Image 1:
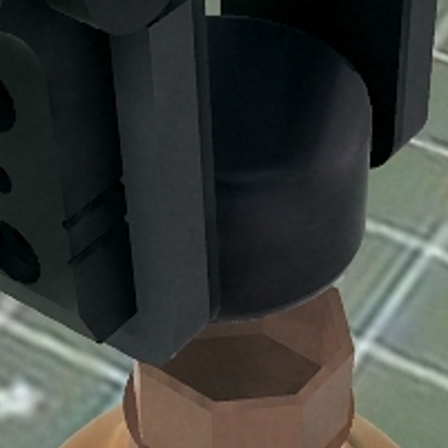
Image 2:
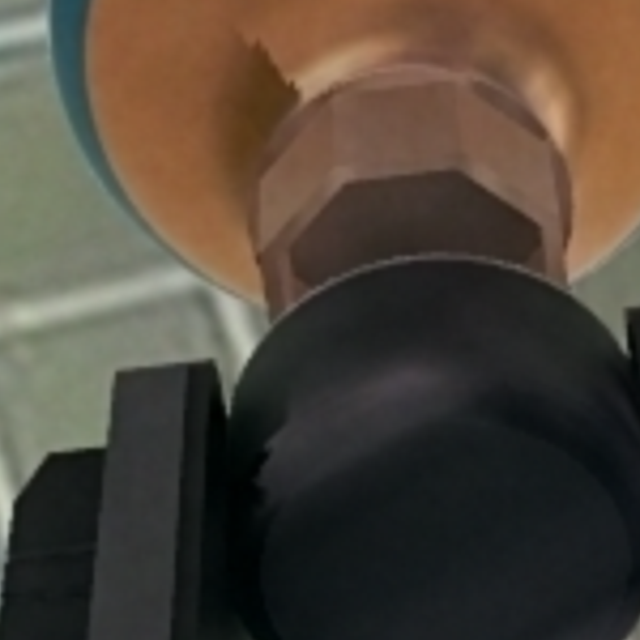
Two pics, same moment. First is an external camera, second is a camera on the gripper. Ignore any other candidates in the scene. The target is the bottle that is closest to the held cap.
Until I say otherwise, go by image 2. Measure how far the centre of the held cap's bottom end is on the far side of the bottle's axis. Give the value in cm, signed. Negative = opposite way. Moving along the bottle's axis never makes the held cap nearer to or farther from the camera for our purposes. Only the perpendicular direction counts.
0.30
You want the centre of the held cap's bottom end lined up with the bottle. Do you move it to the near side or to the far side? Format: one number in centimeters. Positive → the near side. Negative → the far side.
0.30
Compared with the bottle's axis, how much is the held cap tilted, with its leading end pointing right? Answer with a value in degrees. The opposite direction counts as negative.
0.4
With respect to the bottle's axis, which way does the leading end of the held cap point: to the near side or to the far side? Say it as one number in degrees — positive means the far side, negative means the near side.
-4.1
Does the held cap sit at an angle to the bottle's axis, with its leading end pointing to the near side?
yes
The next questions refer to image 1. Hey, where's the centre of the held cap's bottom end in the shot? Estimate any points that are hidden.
[219, 232]
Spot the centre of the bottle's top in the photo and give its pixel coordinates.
[241, 328]
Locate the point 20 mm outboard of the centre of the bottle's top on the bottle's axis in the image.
[247, 187]
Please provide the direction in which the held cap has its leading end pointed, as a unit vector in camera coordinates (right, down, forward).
[-0.02, 0.74, 0.67]
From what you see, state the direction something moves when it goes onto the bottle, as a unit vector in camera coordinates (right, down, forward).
[-0.07, 0.71, 0.70]
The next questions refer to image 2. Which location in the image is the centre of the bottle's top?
[418, 290]
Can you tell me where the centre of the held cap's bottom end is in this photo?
[435, 413]
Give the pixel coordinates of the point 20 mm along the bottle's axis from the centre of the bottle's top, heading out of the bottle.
[430, 436]
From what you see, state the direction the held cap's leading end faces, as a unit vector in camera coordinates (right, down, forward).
[-0.07, -0.49, 0.87]
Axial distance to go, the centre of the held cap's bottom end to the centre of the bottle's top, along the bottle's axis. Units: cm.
1.24 cm
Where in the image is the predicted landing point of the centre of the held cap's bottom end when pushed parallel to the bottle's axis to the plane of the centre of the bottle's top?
[427, 324]
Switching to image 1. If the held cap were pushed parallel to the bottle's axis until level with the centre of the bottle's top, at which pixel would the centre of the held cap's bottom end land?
[217, 317]
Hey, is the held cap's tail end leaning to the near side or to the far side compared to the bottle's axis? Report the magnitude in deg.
2.9° to the far side
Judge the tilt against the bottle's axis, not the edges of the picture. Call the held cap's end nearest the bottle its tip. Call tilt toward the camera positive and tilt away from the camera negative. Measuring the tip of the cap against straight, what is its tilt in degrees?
+2.9°
